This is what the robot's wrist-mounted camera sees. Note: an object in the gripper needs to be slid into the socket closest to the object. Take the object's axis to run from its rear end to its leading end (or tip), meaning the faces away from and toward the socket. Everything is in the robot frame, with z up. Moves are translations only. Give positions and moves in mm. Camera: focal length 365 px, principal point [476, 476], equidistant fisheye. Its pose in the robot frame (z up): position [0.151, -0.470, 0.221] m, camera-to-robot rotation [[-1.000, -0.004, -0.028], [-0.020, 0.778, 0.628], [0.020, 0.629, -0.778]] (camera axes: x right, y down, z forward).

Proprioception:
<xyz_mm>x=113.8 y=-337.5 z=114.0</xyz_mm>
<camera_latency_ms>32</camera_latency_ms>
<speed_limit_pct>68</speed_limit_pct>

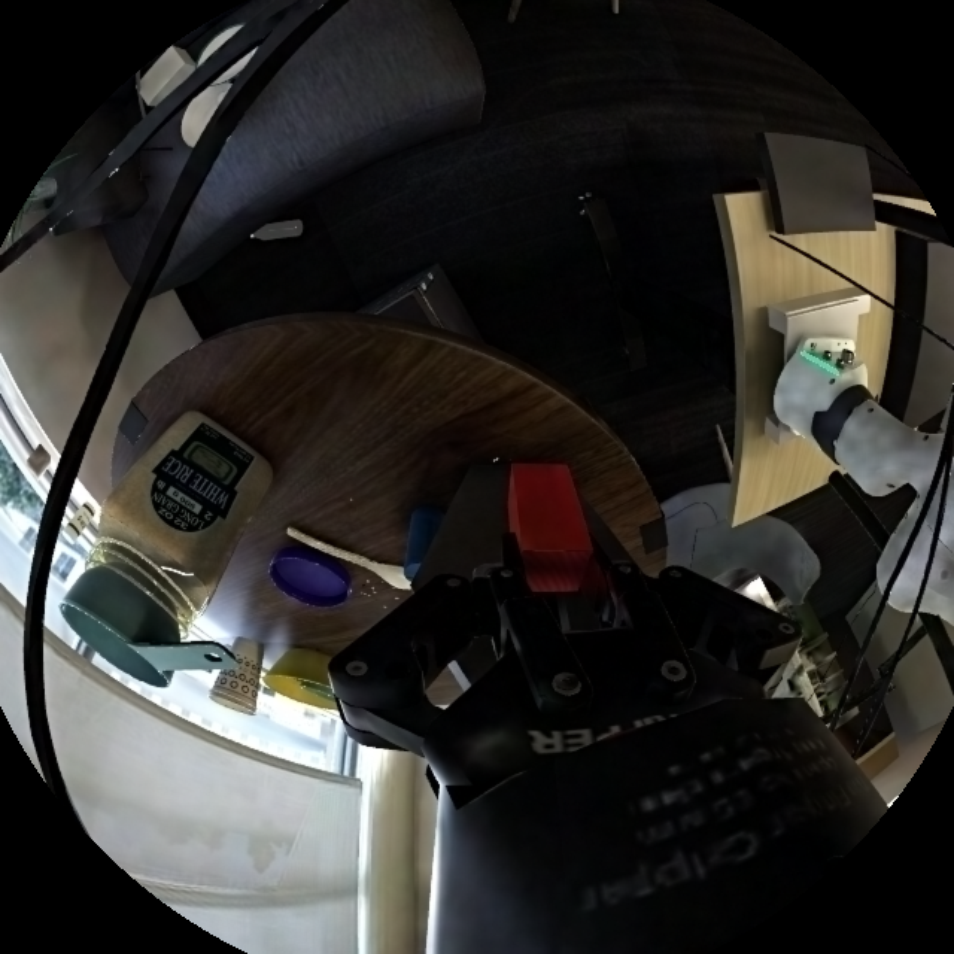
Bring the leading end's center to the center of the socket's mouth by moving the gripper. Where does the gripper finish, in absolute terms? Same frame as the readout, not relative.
x=114.2 y=-310.9 z=119.4

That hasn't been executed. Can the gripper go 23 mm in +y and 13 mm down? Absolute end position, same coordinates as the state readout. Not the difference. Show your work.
Now at x=113.8 y=-337.5 z=114.0
Move by x=0.0 y=23.0 z=-13.0
x: 113.8 + 0.0 = 113.8
y: -337.5 + 23.0 = -314.5
z: 114.0 - 13.0 = 101.0
=> x=113.8 y=-314.5 z=101.0
